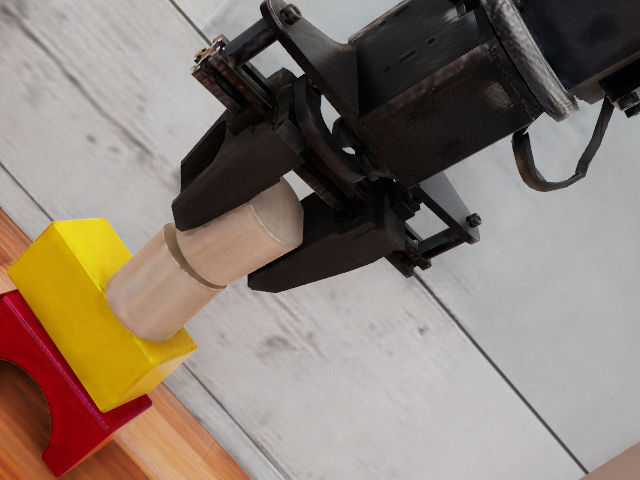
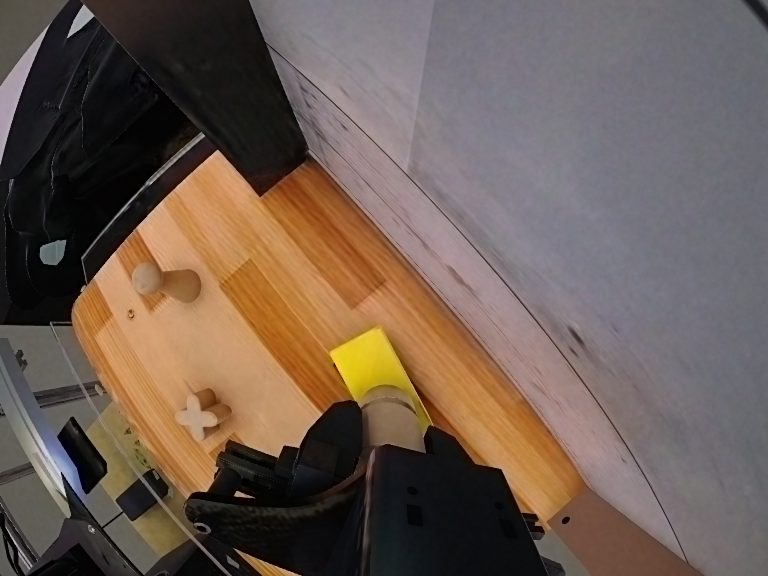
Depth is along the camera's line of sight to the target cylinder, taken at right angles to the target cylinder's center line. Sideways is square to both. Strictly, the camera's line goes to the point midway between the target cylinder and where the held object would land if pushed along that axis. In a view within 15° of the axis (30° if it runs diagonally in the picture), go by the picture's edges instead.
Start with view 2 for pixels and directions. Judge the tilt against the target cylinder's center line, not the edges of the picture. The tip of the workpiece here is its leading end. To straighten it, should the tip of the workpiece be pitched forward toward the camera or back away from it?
The tip should be pitched back away from the camera.

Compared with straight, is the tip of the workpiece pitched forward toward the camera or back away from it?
The tip is pitched forward toward the camera.
